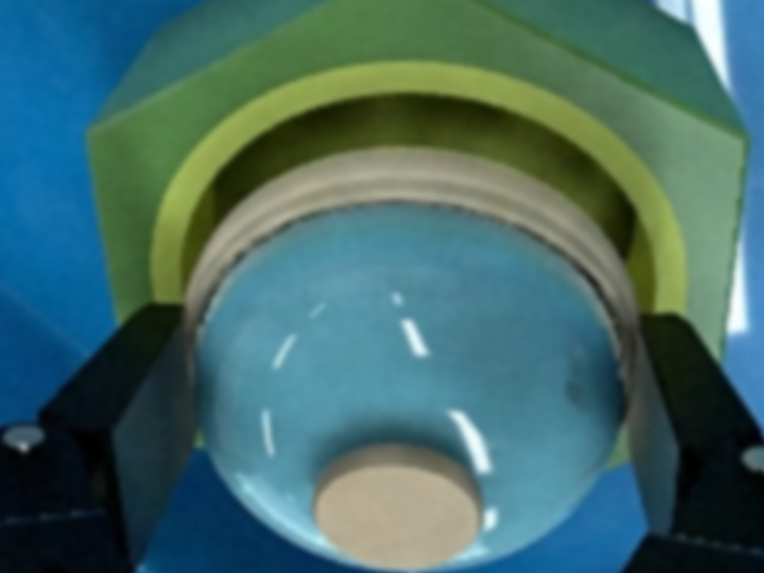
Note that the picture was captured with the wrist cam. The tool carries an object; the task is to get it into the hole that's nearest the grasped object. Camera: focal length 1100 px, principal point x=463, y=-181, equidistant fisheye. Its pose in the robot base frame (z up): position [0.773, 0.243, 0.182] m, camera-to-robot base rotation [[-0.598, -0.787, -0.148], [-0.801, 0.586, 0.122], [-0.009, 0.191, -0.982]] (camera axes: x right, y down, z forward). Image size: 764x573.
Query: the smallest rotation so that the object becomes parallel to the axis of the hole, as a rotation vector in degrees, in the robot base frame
[0, 0, 0]

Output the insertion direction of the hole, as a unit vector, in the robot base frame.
[0.00, 0.00, -1.00]

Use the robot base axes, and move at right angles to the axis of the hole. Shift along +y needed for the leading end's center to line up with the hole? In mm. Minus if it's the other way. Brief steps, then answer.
Move right ≈ 0.2 mm, along [-0.66, -0.75, 0.00]
Move to the far side ≈ -4.5 mm, along [-0.75, 0.66, 0.00]
y: 0.2 × -0.75 + -4.5 × 0.66 = -3.1 mm
=> -3.1

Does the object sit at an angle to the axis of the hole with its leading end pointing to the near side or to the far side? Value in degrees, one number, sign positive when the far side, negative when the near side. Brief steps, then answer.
If it were straight, the object would be seen about 38° from end-on
It's seen about 38° from end-on
Its tail end leans 38 - 38 = 0°
=> 0

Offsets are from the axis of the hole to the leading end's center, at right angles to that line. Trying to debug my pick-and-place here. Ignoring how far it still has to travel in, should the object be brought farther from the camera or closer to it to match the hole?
Closer

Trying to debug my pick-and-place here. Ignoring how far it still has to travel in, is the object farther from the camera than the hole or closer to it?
Farther
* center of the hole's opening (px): x=416, y=304
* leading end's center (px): x=412, y=335
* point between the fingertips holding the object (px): x=412, y=365
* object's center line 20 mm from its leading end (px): x=405, y=422
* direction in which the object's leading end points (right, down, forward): [0.01, -0.19, 0.98]
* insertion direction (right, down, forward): [0.01, -0.19, 0.98]
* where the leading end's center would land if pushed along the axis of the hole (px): x=413, y=327
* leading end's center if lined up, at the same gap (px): x=415, y=312
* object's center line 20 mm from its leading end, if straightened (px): x=405, y=422
